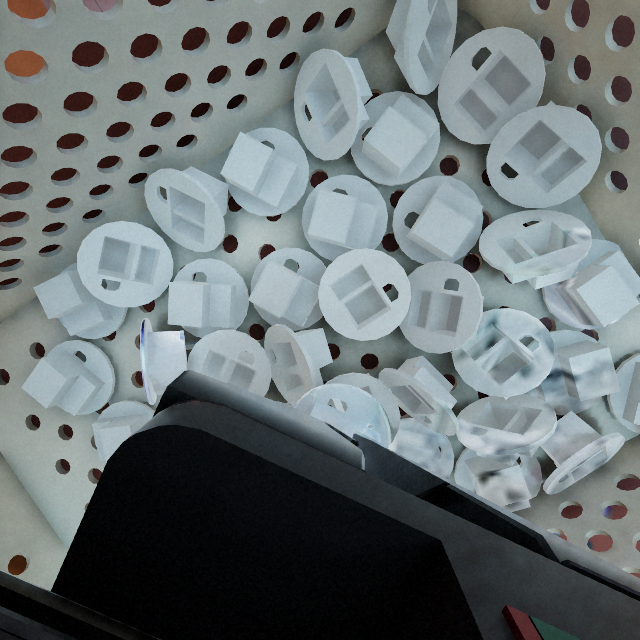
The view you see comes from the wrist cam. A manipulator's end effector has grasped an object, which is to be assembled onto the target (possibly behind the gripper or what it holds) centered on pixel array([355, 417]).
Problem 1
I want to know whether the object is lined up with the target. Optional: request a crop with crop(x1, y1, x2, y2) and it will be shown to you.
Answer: crop(220, 320, 410, 510)
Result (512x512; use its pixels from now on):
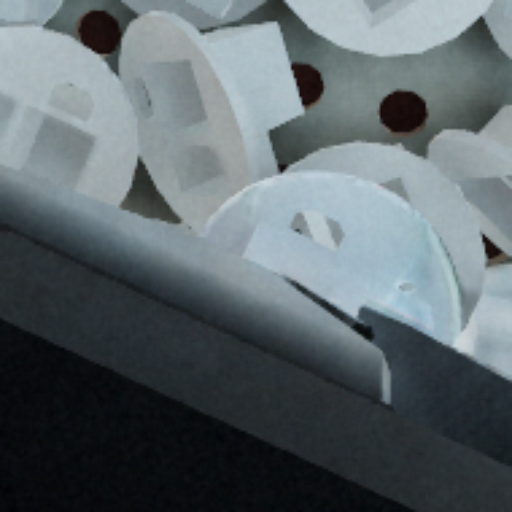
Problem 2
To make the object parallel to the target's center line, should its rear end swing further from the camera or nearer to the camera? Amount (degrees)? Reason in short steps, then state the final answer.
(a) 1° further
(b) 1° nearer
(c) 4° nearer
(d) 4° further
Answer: If it were straight, the object would be seen about 23° from end-on
It's seen about 27° from end-on
Its rear end leans 27 - 23 = 4° further from the camera, so its leading end points nearer to the camera
=> c
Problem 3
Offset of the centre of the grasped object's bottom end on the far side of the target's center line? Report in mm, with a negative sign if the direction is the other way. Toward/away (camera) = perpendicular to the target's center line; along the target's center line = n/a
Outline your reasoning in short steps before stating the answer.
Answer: Leading end at (320, 297), target at (364, 262)
Gap along the axis ≈ 18.4 mm
Pushed straight on, it lands at (326, 244)
Its miss has a component of 14.7 px nearer to the camera
Scale that way ≈ 6.9 px/mm
Offset = 14.7 / 6.9 = 2.1 mm
=> -2.1
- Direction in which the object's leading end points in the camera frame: [0.12, -0.18, 0.98]
